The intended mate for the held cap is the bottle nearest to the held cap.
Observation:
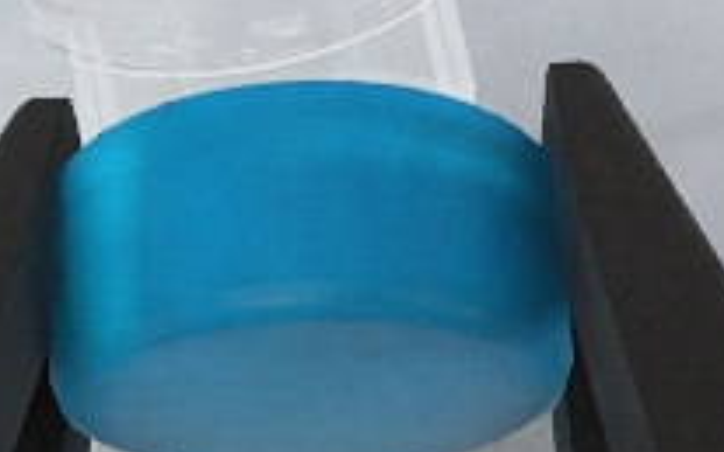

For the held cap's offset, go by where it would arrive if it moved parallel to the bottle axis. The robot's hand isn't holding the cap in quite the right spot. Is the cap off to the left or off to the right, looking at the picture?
It's off to the right.
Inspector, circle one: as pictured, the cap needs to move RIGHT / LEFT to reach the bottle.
Left
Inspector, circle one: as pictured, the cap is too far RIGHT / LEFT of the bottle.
Right
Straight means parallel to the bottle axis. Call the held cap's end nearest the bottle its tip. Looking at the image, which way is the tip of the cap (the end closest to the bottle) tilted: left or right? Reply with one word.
right
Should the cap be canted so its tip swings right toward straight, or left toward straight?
Left
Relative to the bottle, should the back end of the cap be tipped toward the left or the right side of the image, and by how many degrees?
Toward the right side, 9 degrees
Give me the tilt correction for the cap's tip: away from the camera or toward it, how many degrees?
Toward the camera, 8°
